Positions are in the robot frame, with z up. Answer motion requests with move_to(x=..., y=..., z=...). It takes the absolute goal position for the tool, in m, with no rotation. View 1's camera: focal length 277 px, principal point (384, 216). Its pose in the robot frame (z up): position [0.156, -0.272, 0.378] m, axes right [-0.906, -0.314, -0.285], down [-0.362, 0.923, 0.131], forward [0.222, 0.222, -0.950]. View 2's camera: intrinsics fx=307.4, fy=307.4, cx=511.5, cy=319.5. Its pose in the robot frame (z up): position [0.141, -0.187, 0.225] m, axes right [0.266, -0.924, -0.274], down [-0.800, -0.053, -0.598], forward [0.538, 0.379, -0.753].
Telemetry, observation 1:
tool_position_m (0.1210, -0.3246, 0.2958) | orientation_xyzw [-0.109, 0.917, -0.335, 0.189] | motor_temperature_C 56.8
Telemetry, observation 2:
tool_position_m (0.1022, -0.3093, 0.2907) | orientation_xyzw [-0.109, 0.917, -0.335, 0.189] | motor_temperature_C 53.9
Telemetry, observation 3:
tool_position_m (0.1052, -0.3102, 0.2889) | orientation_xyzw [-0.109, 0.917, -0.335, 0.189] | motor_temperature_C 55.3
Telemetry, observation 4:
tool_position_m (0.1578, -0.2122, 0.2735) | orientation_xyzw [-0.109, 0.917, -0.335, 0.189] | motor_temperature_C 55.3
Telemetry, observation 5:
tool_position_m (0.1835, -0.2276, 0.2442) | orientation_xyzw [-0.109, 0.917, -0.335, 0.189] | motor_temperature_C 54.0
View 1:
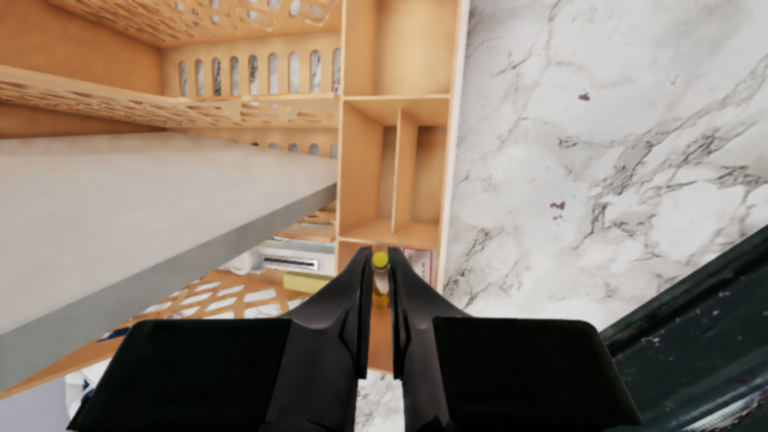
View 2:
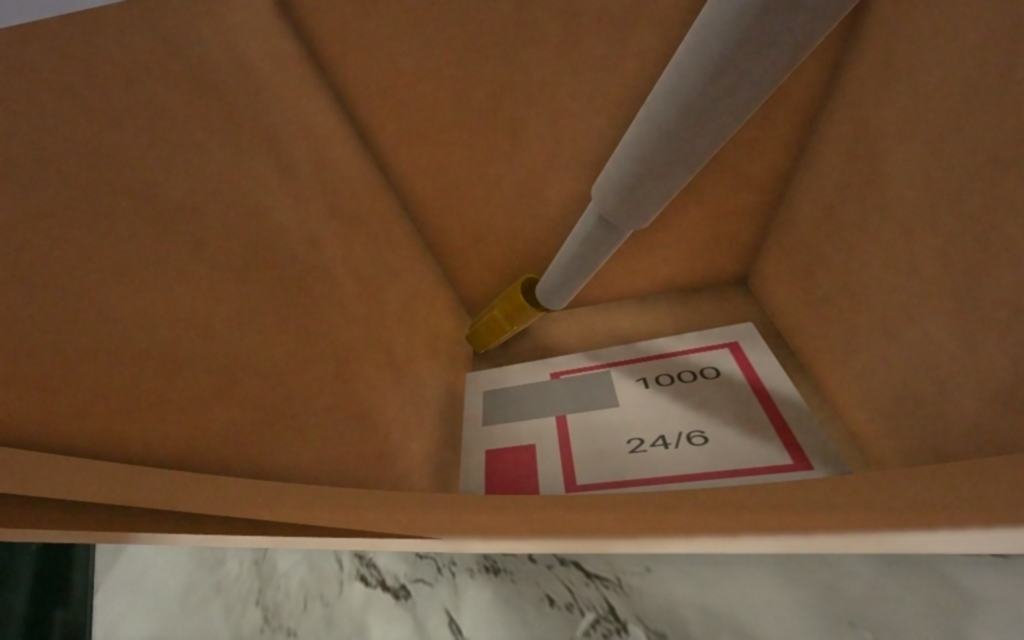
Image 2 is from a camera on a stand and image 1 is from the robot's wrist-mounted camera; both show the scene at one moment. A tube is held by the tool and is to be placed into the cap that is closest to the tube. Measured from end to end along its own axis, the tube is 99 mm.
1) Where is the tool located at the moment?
(0.1835, -0.2276, 0.2442)

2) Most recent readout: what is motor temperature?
54.0 C

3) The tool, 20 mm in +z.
move_to(x=0.1835, y=-0.2276, z=0.2642)
